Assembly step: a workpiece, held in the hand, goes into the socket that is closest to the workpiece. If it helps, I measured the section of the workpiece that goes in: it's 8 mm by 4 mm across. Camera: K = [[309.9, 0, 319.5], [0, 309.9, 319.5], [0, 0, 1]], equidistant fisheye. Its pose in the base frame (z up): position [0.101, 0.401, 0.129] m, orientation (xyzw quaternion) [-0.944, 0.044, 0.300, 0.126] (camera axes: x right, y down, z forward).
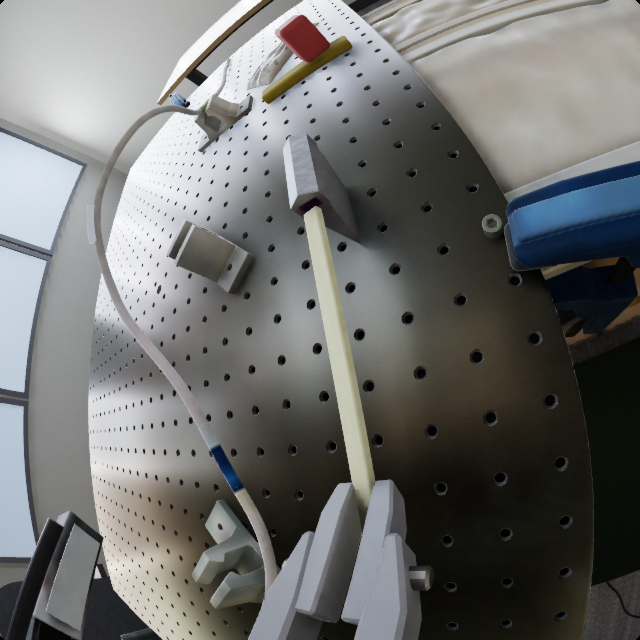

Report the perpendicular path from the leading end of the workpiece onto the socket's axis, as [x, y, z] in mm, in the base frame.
[0.1, 0.0, 0.6]
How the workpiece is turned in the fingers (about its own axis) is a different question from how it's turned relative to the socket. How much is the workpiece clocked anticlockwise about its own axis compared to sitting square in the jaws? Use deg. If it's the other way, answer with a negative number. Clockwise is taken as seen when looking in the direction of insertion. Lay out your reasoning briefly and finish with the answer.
Across its leading end, its midline runs from (305, 215) to (318, 206)
Square in the fingers, that would run from (304, 214) to (320, 207)
So it's rolled about 14° anticlockwise
Final answer: 14
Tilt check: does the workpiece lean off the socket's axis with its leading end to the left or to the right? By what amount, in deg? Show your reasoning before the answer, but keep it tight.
Leading end at (312, 211)
50 mm back along its center line: (334, 324)
If it were straight, that would be at (331, 321)
The difference has a component of 2.4 px to the right
At about 2.84 px/mm, that's 2.4 / 2.84 = 0.8 mm
Its rear end leans asin(0.8 / 50) = 1° that way, so its leading end points to the left
Final answer: 1° left
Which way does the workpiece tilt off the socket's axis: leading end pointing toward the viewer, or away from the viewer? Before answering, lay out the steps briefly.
If it were straight, the workpiece would be seen about 49° from end-on
It's seen about 54° from end-on
Its rear end leans 54 - 49 = 5° away from the viewer, so its leading end points toward the viewer
Final answer: toward
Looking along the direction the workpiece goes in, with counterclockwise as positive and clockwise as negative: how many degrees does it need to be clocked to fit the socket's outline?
-9°
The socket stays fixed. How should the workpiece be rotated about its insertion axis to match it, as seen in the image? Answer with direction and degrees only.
clockwise 9 degrees
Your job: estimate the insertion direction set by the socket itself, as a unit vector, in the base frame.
[-0.17, 0.99, 0.00]
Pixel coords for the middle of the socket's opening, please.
(310, 205)
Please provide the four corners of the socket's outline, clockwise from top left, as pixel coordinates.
(298, 207), (315, 197), (322, 202), (306, 213)
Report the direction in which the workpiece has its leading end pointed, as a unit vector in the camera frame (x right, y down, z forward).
[-0.17, -0.95, 0.27]
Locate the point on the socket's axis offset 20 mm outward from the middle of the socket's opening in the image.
(317, 242)
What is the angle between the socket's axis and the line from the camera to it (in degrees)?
48
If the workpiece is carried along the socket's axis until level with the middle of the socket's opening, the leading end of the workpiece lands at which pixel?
(311, 206)
